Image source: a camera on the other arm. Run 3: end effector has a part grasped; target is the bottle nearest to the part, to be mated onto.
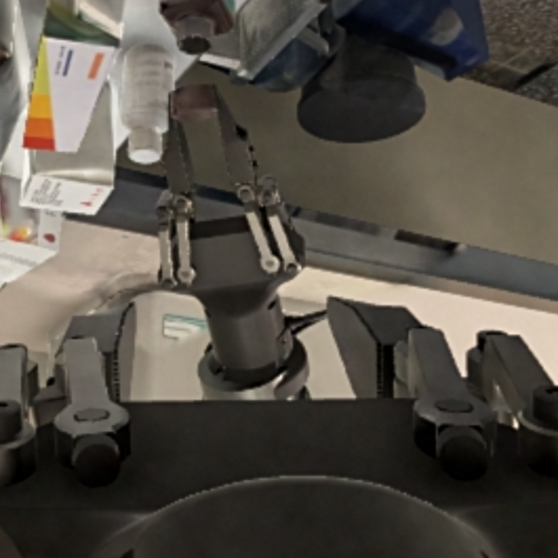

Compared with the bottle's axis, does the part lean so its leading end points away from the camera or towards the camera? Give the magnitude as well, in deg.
towards, 13°
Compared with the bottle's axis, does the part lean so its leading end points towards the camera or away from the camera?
towards
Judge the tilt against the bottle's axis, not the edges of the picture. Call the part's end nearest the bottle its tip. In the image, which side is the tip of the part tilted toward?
Left
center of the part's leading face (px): [193, 91]
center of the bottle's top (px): [195, 45]
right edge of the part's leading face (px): [216, 89]
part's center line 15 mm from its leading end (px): [195, 115]
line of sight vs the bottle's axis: 55°
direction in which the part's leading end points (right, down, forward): [-0.08, -0.96, 0.26]
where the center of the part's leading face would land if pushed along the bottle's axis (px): [194, 51]
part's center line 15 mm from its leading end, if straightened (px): [193, 113]
